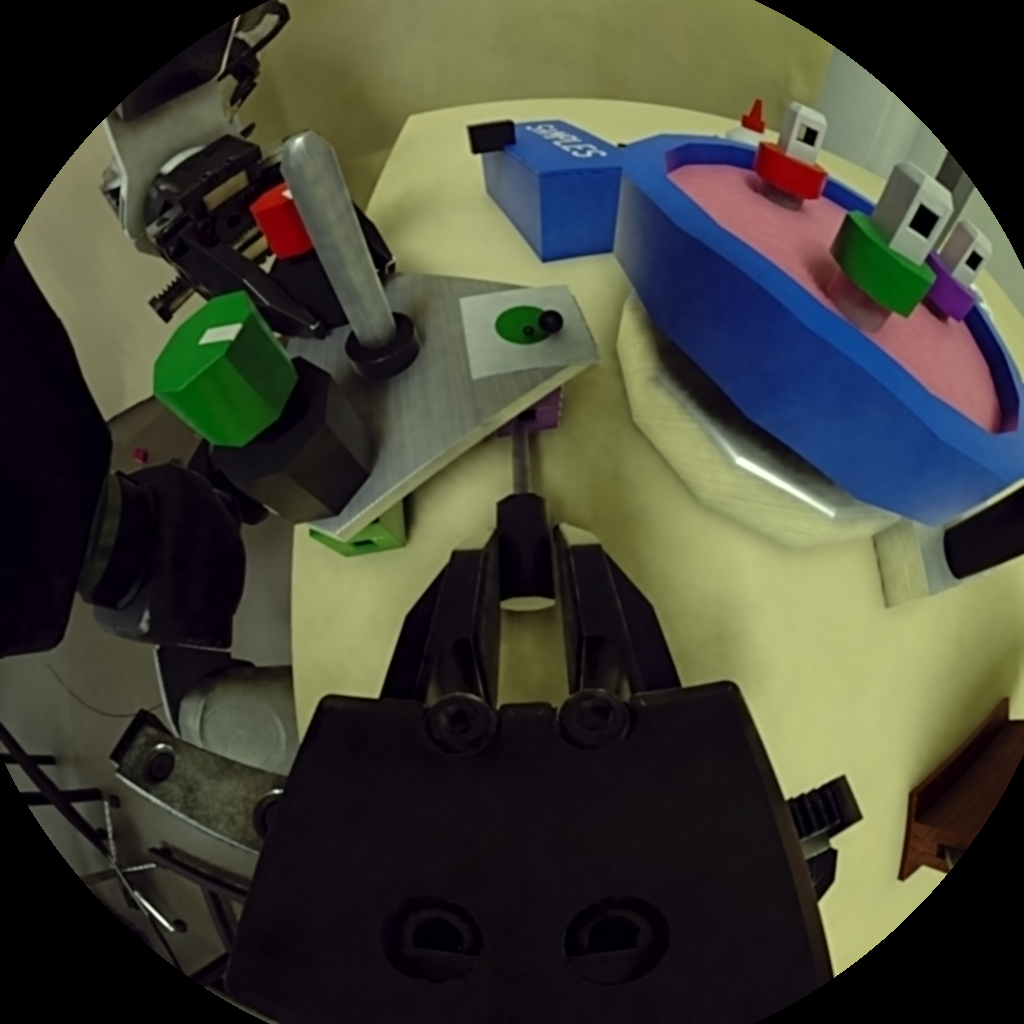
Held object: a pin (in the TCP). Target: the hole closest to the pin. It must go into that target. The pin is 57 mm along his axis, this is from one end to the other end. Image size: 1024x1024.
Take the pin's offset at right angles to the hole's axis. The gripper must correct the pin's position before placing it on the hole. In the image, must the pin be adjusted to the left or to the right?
To the right
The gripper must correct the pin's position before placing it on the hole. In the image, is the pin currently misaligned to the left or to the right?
To the left
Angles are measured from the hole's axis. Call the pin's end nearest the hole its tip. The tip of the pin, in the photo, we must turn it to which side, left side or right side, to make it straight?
left
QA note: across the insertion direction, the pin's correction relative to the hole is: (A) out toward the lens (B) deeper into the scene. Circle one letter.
B
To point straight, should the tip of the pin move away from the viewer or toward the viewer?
toward
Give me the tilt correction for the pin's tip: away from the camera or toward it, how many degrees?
Toward the camera, 7°
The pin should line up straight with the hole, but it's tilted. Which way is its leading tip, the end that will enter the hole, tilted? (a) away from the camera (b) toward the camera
a
